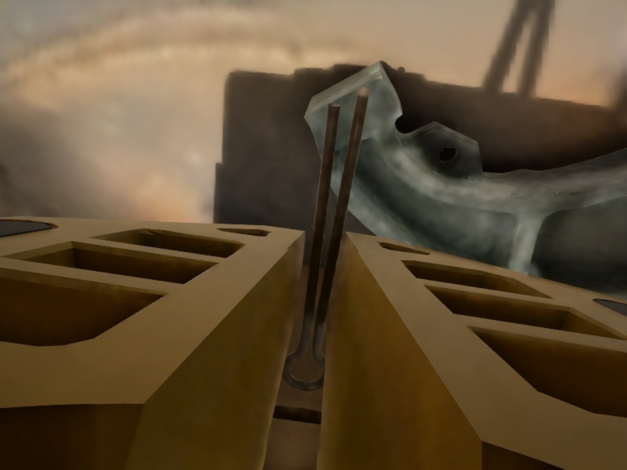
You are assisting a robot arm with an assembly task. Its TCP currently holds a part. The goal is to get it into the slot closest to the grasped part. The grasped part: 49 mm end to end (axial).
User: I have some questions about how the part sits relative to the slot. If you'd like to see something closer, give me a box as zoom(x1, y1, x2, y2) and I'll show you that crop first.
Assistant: zoom(170, 170, 470, 470)
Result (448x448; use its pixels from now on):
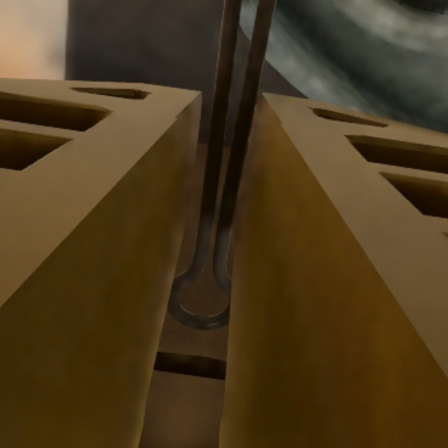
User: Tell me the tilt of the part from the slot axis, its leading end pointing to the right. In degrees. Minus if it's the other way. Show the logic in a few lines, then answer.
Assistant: Leading end at [198, 328]
30 mm back along its center line: [236, 83]
If it were straight, that would be at [232, 81]
The difference has a component of 4.3 px to the right
At about 11.1 px/mm, that's 4.3 / 11.1 = 0.4 mm
Its back end leans asin(0.4 / 30) = 1° that way, so its leading end points to the left
Final answer: -1
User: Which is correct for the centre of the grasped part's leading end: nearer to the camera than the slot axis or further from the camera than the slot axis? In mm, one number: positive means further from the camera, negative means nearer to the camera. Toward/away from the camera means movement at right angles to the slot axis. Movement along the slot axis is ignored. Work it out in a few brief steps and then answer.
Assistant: Leading end at [198, 328], slot at [190, 364]
Gap along the axis ≈ 8.5 mm
Pushed straight in, it lands at [191, 384]
Its miss has a component of 19.1 px nearer to the camera
Scale that way ≈ 6.79 px/mm
Offset = 19.1 / 6.79 = 2.8 mm
Final answer: -2.8
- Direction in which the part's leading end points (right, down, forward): [-0.12, 0.87, 0.47]
